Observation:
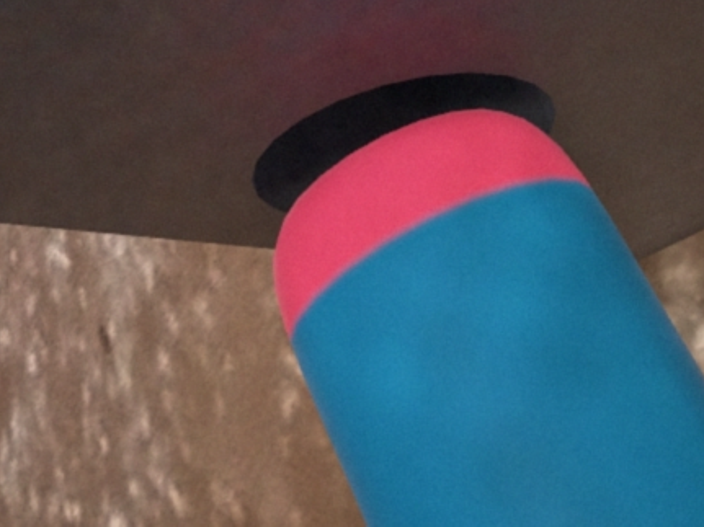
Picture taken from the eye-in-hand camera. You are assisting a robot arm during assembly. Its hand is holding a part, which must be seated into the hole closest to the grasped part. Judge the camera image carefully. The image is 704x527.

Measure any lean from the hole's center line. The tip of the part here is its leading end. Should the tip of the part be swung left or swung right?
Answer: It should be swung right.

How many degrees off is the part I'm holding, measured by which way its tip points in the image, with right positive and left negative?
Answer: -11.7°

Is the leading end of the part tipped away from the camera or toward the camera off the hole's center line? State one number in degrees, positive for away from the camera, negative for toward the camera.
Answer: 1.7

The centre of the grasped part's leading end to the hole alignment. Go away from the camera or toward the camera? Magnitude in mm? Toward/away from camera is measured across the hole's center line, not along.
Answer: away, 3 mm

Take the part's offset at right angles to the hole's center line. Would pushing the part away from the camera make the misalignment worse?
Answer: No

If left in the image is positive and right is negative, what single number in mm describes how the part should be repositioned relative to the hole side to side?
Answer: -1 mm

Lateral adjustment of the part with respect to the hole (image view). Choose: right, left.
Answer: Right
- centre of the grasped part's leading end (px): (401, 184)
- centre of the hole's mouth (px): (407, 154)
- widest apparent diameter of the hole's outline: 312 px
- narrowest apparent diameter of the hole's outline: 128 px
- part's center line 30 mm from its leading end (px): (549, 476)
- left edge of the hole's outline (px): (256, 193)
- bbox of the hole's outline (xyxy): [251, 72, 556, 219]
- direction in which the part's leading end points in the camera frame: [-0.42, -0.76, 0.49]
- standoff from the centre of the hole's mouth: 4 mm
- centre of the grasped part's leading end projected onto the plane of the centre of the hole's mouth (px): (391, 144)
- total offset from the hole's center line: 4 mm
